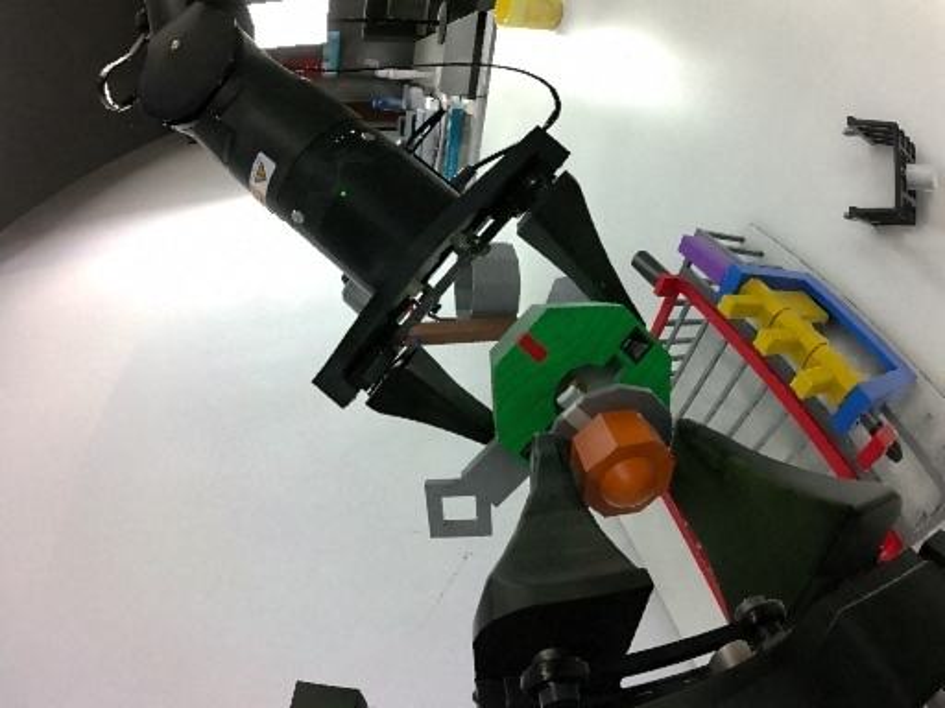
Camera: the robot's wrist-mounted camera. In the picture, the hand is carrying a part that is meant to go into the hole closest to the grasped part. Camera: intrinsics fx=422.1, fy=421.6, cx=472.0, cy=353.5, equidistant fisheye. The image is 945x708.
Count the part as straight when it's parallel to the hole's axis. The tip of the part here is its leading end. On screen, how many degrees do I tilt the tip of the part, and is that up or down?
15°, down
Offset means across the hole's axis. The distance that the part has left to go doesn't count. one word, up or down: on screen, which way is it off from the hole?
down
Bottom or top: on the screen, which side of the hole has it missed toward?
bottom
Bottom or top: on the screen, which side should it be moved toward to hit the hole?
top
